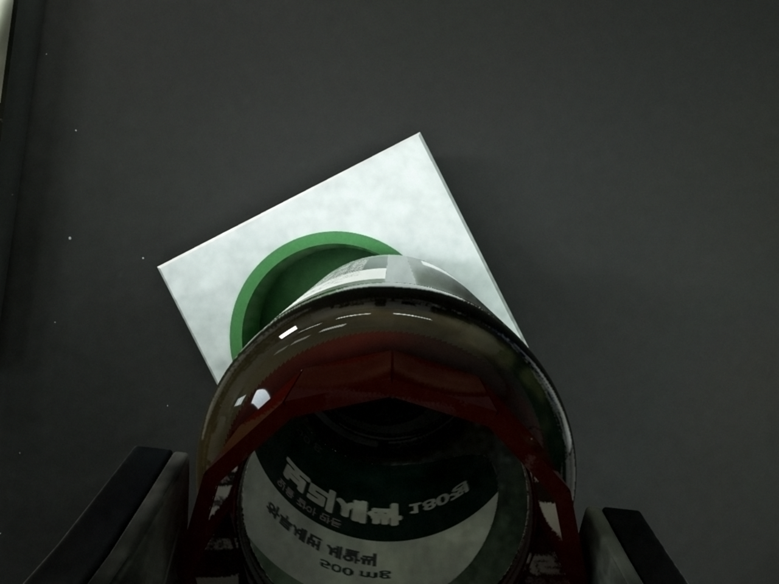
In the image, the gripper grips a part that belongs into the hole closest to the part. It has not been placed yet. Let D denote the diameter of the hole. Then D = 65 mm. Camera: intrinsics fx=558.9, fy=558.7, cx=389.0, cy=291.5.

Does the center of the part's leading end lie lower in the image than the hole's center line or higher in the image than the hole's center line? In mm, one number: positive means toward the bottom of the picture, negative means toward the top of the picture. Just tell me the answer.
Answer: 3.4
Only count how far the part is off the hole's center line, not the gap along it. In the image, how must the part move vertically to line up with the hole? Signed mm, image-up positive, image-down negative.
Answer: +3.4 mm
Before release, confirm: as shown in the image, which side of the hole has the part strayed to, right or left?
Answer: Right
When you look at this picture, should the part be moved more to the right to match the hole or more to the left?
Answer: left
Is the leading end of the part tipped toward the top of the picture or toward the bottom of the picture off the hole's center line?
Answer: up
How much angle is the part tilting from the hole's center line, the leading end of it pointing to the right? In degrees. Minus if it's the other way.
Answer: -1
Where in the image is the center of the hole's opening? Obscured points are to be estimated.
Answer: [335, 337]
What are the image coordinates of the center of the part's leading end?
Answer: [389, 353]
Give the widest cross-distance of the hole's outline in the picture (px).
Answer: 188
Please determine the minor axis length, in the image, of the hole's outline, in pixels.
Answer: 186
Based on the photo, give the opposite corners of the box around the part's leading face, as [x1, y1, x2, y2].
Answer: [295, 259, 483, 443]
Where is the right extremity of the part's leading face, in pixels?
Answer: [484, 353]
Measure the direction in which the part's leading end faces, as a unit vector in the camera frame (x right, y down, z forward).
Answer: [0.01, -0.13, 0.99]
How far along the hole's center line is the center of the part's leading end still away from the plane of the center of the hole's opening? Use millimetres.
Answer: Unclear when looking along the axis: probably 7 to 27 mm. A side view would help.
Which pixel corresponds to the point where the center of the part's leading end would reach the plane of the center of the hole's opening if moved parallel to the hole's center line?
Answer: [390, 347]
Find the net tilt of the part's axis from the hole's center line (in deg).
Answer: 6
